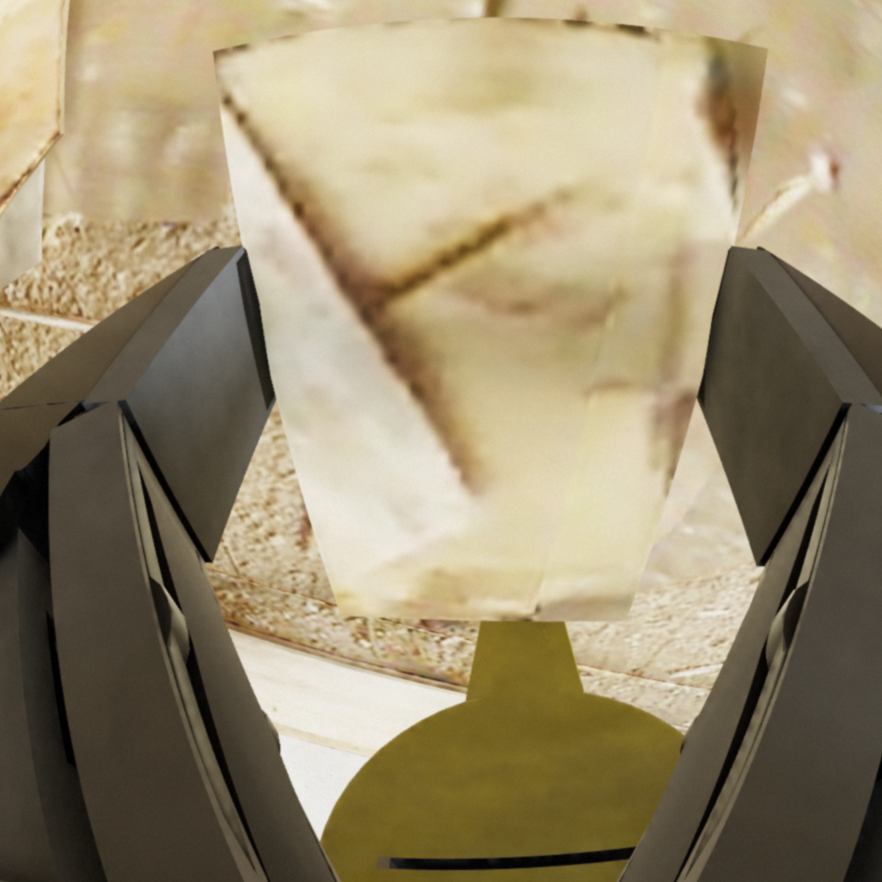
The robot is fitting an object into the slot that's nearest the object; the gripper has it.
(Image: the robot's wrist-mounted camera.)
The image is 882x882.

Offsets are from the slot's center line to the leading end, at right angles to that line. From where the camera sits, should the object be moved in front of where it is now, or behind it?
in front
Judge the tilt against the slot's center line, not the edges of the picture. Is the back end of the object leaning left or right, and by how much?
Right, 8°
